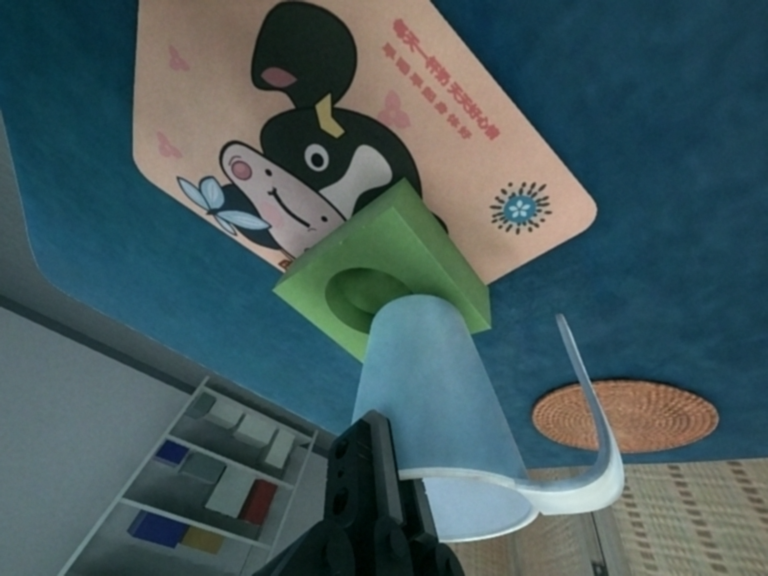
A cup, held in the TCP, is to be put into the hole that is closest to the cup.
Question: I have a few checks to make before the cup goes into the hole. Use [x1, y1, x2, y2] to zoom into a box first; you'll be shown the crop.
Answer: [210, 176, 610, 576]
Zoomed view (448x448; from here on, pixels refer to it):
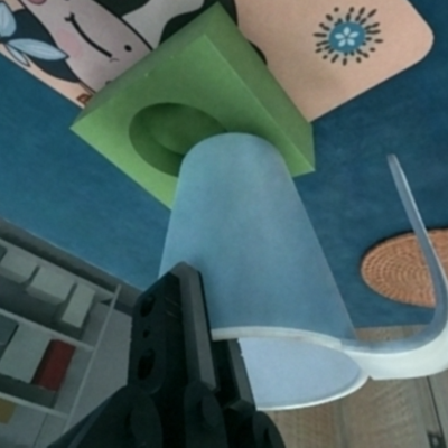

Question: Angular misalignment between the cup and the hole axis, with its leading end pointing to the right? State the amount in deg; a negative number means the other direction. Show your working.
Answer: Leading end at (231, 170)
50 mm back along its center line: (239, 244)
If it were straight, that would be at (218, 248)
The difference has a component of 17.5 px to the right
At about 2.07 px/mm, that's 17.5 / 2.07 = 8.5 mm
Its tail end leans asin(8.5 / 50) = 10° that way, so its leading end points to the left
=> -10

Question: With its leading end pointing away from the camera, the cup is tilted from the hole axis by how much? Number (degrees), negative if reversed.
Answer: 9

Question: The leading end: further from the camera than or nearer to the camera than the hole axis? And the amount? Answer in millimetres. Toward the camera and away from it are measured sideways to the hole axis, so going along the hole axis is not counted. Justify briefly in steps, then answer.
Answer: Leading end at (231, 170), hole at (180, 145)
Gap along the axis ≈ 7.1 mm
Pushed straight in, it lands at (233, 161)
Its miss has a component of 2.4 px further from the camera
Scale that way ≈ 1.05 px/mm
Offset = 2.4 / 1.05 = 2.3 mm
=> 2.3 mm further

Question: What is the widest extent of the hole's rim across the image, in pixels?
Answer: 109

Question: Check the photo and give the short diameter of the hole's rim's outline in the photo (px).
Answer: 72

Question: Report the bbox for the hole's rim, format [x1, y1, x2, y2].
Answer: [128, 102, 234, 179]

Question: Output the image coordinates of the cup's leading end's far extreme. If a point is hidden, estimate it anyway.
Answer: (222, 202)

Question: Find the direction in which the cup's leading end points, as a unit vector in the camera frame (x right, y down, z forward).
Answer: [0.03, -0.59, 0.81]
